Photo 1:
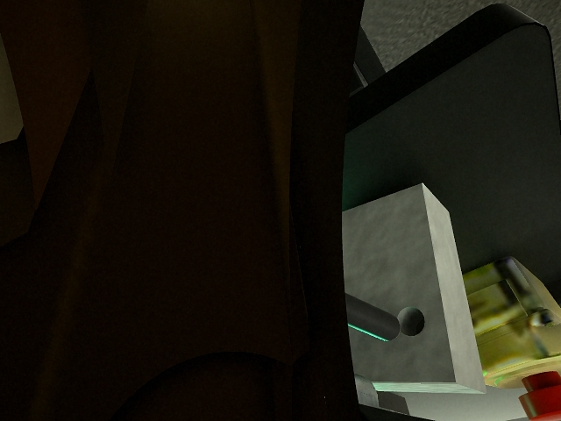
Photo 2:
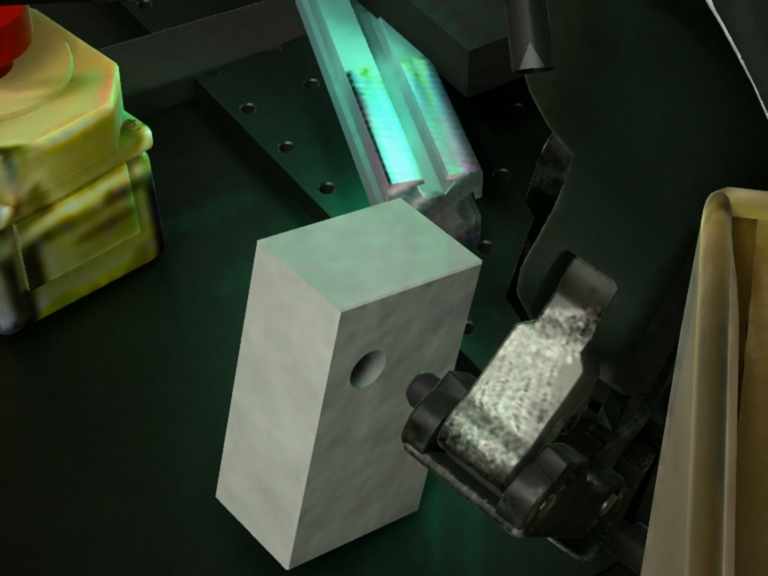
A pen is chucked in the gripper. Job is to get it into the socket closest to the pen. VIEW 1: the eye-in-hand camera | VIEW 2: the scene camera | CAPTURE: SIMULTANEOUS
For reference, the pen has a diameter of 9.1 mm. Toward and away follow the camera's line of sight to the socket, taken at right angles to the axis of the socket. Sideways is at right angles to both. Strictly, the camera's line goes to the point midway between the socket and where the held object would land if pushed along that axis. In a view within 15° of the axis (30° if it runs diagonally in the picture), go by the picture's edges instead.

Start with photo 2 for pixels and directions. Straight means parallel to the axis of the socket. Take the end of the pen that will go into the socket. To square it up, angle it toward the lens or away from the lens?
Away from the lens
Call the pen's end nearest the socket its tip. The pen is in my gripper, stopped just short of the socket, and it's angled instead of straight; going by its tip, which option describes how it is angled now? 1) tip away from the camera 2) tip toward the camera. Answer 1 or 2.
2
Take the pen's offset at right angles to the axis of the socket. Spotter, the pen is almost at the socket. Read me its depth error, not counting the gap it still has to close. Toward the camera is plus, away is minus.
+4.1 mm
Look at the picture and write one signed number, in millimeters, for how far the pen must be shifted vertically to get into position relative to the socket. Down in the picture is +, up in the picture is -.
+4.5 mm
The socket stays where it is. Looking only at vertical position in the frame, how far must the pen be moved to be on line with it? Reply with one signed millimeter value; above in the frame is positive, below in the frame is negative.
-4.5 mm
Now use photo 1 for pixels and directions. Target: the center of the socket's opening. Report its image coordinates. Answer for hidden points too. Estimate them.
(410, 321)
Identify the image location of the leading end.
(392, 329)
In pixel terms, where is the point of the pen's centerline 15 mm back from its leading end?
(361, 315)
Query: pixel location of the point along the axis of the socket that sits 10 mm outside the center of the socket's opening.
(398, 314)
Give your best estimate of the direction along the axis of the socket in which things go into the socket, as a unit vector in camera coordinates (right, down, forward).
[0.68, 0.43, 0.59]
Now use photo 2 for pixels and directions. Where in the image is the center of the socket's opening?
(368, 369)
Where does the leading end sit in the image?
(415, 384)
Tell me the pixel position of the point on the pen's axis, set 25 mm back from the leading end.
(501, 447)
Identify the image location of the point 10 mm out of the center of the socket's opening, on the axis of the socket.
(395, 393)
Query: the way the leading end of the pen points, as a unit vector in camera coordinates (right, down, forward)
[-0.76, -0.54, 0.37]
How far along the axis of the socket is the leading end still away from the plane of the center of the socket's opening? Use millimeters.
15.0 mm
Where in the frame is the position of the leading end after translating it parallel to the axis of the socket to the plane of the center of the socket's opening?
(373, 348)
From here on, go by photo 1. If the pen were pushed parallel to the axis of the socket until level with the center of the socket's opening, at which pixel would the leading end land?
(411, 337)
